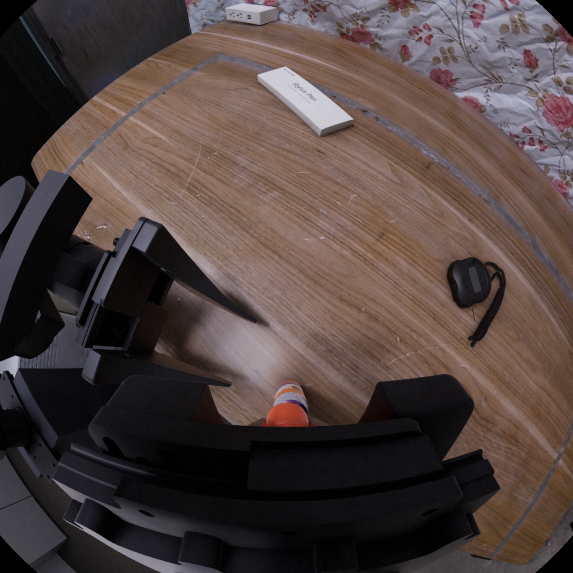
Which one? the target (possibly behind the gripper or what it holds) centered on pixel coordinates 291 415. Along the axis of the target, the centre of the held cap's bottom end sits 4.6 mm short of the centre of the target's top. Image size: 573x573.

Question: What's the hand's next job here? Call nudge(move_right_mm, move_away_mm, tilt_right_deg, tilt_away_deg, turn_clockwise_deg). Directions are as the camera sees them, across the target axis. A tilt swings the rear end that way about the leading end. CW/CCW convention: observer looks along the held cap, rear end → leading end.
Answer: nudge(2.9, -2.0, 0, -13, 0)
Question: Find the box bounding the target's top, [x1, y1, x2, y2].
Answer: [273, 398, 309, 432]
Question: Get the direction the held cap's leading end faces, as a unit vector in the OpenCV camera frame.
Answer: [-0.01, 0.00, 1.00]
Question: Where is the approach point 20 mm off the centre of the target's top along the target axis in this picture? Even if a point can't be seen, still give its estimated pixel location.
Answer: x=291, y=423
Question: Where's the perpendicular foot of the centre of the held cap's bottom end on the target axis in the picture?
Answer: x=291, y=417
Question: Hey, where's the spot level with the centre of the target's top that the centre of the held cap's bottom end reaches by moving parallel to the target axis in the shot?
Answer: x=287, y=418
